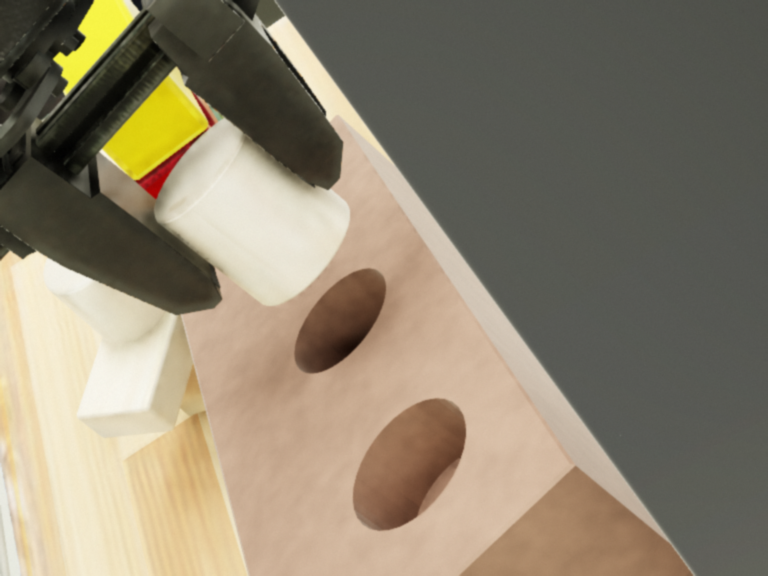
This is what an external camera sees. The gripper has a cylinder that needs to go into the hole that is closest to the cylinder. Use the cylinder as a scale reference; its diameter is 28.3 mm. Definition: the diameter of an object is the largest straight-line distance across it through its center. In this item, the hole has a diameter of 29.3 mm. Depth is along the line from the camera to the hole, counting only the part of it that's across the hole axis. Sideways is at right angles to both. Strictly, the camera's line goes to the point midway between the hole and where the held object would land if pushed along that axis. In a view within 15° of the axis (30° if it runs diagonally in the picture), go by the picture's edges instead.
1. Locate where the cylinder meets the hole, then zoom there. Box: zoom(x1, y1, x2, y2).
zoom(150, 120, 570, 540)
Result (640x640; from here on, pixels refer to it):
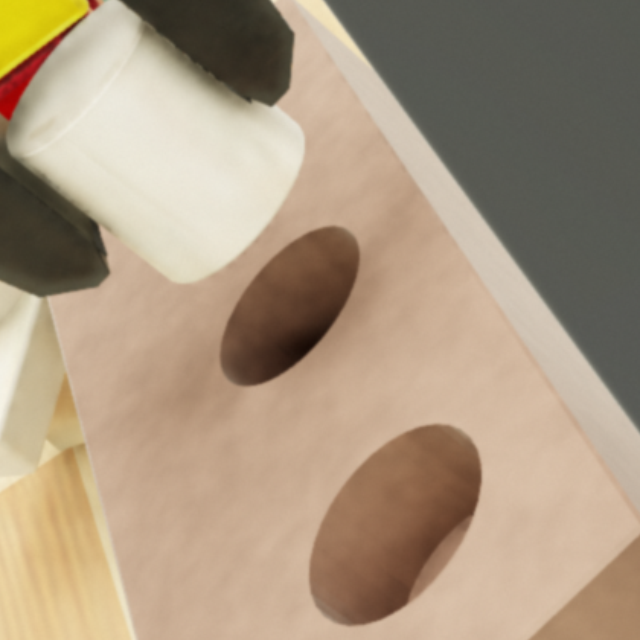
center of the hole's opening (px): (288, 304)
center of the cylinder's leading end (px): (235, 202)
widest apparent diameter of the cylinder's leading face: 200 px
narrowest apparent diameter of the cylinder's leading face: 78 px
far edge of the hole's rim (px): (255, 276)
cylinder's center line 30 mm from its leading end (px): (75, 72)
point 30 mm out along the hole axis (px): (146, 191)
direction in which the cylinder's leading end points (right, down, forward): [0.69, 0.57, 0.45]
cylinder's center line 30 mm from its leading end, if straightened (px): (78, 73)
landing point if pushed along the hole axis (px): (349, 296)
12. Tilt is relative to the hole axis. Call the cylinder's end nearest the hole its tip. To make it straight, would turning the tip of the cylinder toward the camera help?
No
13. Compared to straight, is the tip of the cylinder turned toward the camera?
Yes
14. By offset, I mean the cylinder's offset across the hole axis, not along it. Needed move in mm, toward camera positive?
-13 mm
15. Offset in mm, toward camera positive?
13 mm
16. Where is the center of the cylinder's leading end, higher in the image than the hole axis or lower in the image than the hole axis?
higher
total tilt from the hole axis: 2.2°
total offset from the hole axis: 0.015 m
